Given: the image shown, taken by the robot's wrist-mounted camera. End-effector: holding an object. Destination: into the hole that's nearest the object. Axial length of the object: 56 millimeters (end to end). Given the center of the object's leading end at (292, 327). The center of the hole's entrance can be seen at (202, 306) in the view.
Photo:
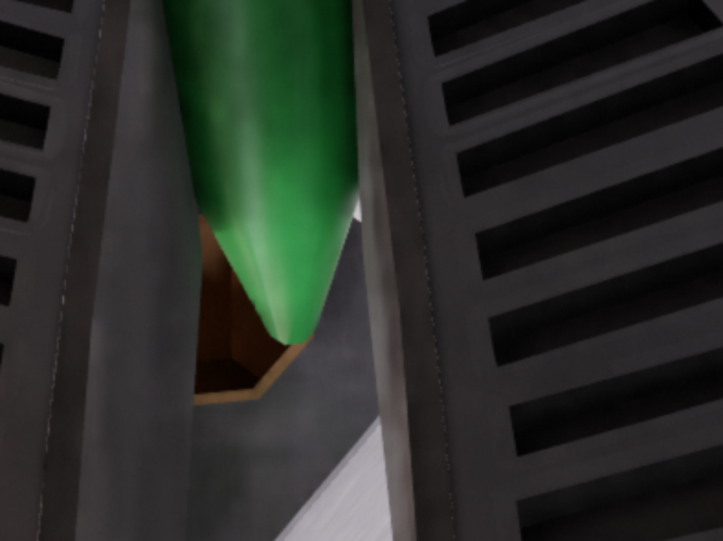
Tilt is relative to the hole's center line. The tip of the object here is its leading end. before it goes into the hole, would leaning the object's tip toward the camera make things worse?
yes
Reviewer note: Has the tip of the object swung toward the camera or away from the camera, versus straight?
The tip has swung 6° toward the camera.
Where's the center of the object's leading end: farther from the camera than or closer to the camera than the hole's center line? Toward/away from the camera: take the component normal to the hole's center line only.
closer
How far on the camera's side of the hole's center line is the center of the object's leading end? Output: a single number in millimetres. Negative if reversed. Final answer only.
+3.4
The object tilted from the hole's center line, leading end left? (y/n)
no
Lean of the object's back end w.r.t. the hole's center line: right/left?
left
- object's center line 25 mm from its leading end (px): (266, 65)
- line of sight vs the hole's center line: 28 deg
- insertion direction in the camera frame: [-0.01, 0.51, 0.86]
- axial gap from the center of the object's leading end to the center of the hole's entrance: 3.9 mm
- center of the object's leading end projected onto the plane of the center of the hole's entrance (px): (290, 354)
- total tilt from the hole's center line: 8 deg
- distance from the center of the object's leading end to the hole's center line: 6.7 mm
